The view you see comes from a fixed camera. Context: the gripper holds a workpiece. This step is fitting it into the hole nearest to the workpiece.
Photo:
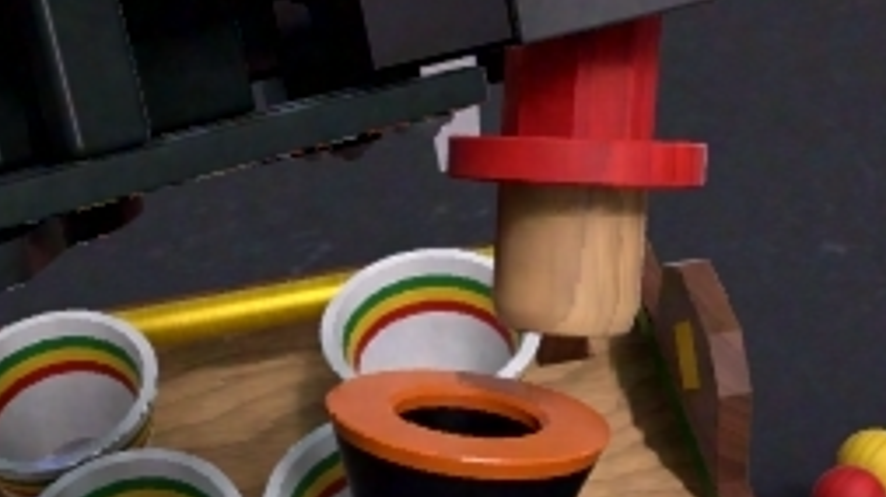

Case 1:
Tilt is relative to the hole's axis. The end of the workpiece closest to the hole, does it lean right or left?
It leans right.
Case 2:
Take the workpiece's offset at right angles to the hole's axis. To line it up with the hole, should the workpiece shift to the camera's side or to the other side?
the camera's side
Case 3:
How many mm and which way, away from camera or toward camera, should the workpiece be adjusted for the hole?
1.7 mm toward the camera.
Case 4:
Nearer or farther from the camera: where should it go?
nearer
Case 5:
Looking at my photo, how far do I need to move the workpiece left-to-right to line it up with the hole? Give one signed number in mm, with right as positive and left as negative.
-8.0 mm
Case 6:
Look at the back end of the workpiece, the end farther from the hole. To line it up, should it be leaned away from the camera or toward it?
Toward it
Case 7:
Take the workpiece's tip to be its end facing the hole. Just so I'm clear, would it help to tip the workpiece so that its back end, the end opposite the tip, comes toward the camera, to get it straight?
Yes
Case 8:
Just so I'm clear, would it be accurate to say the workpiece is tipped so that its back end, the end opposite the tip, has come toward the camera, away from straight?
No
